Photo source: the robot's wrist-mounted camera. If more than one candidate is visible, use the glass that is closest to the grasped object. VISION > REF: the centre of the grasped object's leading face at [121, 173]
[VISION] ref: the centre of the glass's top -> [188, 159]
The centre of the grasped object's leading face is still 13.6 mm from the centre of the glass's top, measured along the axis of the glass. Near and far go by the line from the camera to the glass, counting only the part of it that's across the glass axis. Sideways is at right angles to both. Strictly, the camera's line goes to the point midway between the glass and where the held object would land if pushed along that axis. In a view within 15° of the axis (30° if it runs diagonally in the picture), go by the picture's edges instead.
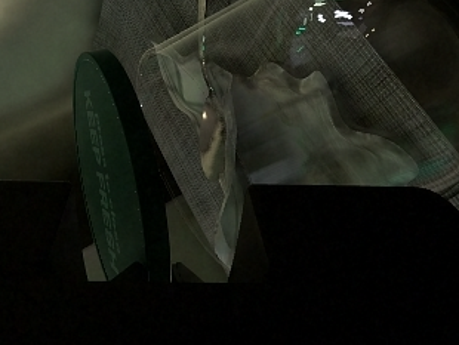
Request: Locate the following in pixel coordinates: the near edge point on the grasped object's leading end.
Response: [155, 154]
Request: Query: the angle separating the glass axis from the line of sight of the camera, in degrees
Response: 70°
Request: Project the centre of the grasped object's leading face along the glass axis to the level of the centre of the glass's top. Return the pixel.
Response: [155, 156]
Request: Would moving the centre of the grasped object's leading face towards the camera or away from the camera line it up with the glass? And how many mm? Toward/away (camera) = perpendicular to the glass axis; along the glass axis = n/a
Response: towards, 31.0 mm
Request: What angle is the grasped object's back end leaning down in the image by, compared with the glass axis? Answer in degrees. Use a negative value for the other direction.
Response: -11
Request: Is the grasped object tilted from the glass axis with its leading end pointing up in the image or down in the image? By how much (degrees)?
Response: down, 11°
